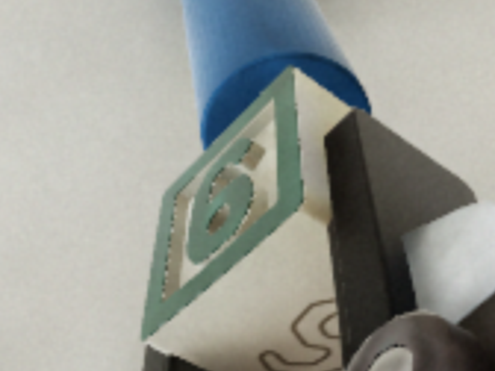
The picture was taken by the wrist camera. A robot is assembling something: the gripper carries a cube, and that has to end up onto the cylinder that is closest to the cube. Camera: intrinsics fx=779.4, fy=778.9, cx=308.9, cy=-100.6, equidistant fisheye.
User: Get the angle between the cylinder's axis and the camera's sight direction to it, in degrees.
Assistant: 34°
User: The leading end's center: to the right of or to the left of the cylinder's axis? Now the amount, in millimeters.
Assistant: Left, 0.5 mm
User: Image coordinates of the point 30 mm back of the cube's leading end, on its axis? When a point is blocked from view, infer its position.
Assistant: (318, 335)
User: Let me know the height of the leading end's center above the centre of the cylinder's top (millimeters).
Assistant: 14.3 mm
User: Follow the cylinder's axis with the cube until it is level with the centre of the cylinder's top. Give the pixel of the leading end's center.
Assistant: (285, 133)
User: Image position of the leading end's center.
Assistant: (303, 184)
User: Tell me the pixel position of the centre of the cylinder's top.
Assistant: (288, 133)
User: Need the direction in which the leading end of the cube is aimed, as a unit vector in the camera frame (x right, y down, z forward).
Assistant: [-0.06, -0.29, 0.95]
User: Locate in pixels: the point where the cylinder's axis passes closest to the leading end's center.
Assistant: (307, 184)
